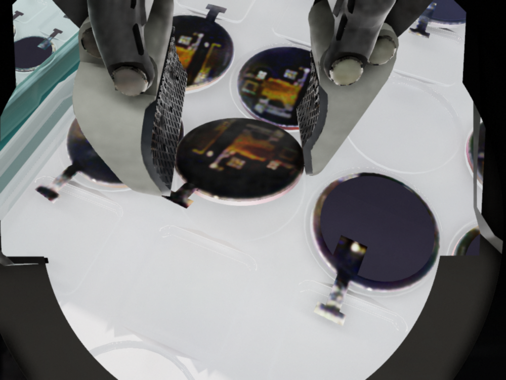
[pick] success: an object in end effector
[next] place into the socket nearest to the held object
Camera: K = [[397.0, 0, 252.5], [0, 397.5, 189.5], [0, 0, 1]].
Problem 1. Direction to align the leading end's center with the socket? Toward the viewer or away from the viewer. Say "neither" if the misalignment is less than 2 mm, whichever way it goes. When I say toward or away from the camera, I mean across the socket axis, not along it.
toward
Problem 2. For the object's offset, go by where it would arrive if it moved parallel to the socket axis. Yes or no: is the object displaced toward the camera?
No
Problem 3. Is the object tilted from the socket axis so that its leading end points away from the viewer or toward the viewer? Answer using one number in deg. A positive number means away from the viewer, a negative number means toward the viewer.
-17.9
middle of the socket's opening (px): (239, 180)
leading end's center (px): (239, 160)
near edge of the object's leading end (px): (239, 207)
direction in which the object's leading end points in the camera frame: [-0.04, 0.72, 0.69]
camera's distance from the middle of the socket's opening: 14.8 cm
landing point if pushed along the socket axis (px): (239, 173)
